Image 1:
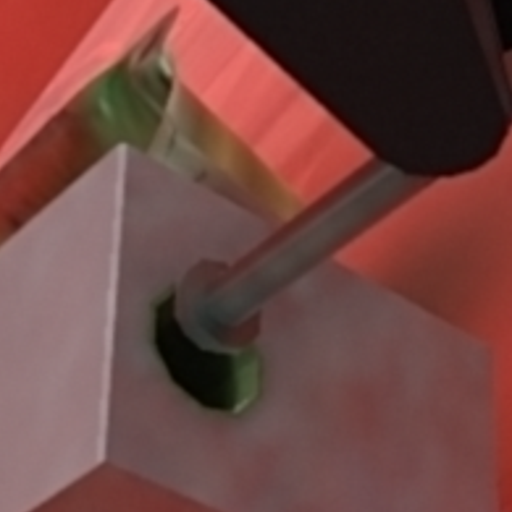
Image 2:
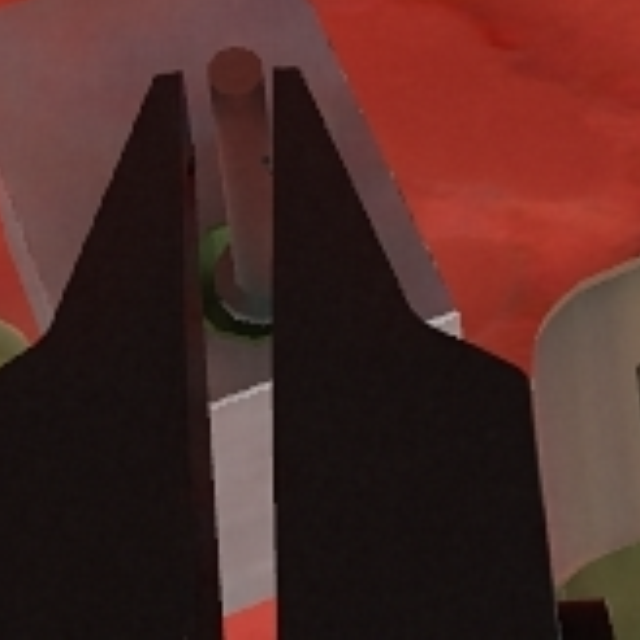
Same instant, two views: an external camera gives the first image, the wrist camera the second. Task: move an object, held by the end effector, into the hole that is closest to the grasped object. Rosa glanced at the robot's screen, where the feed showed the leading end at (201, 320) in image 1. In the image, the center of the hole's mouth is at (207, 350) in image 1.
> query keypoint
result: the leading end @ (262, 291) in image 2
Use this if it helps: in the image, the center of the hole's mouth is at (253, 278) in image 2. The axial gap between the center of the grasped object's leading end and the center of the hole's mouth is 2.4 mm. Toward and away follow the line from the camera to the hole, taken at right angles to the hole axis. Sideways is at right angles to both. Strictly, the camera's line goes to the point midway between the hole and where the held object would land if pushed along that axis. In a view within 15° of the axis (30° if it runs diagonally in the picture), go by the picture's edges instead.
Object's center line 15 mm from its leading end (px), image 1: (354, 205)
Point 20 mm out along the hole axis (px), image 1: (420, 203)
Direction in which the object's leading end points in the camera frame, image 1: [-0.60, 0.30, 0.75]
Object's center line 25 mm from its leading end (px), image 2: (239, 102)
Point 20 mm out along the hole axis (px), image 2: (228, 125)
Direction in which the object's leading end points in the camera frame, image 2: [0.08, 0.59, 0.81]
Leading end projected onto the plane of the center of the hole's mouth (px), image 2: (265, 307)
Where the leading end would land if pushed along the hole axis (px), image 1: (178, 335)
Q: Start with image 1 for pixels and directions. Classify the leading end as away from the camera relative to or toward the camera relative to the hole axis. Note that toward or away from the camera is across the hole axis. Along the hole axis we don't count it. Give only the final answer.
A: Toward
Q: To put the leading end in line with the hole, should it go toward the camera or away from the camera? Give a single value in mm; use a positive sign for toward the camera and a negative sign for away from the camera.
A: -2
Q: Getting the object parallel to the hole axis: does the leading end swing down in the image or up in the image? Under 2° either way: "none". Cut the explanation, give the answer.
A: none
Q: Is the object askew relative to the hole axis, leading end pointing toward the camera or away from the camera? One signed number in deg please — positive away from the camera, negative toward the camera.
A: 1
